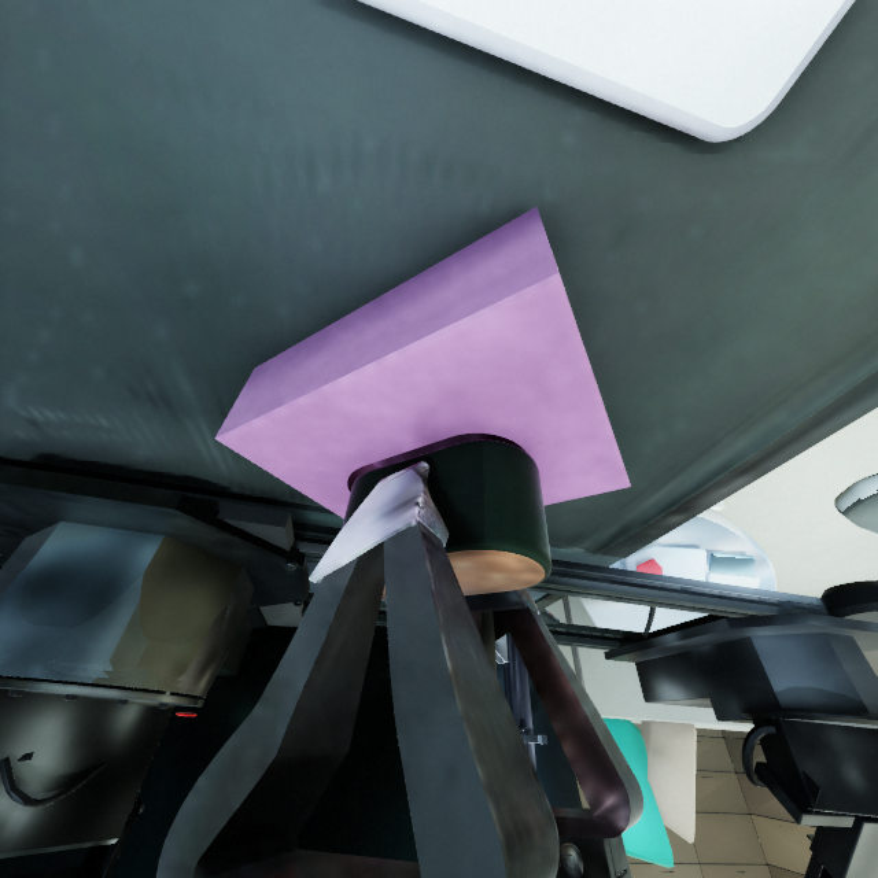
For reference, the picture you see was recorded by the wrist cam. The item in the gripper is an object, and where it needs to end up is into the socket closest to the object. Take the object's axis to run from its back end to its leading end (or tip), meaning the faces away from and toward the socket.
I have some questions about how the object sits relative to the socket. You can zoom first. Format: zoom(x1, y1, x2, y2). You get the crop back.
zoom(240, 270, 610, 640)
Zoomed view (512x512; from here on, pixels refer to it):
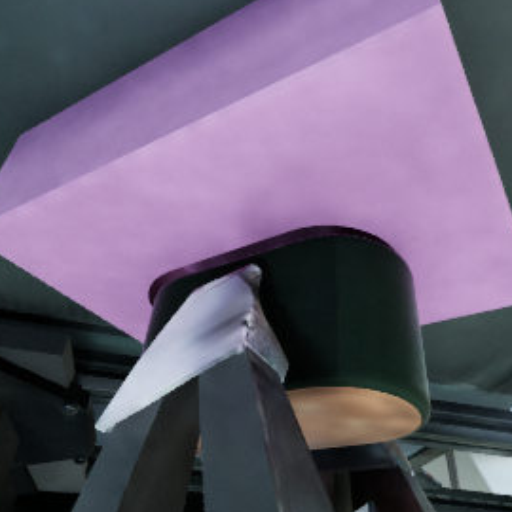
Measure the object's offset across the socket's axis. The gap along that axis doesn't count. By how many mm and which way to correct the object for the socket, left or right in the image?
2 mm left
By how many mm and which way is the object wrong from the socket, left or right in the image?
2 mm right
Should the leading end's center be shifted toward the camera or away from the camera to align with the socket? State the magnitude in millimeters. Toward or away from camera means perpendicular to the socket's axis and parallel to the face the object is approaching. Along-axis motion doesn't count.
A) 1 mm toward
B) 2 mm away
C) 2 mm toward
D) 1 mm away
B
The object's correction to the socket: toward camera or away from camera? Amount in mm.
Away from camera, 2 mm.
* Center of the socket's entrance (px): (269, 291)
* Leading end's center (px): (276, 294)
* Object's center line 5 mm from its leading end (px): (275, 311)
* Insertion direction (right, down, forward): [0.05, -0.77, 0.63]
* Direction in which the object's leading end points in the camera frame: [0.06, -0.78, 0.63]
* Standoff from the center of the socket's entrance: 2 mm
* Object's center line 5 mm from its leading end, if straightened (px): (275, 311)
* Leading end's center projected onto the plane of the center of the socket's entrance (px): (277, 287)
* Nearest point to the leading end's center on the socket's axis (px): (268, 298)
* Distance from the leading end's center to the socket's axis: 3 mm
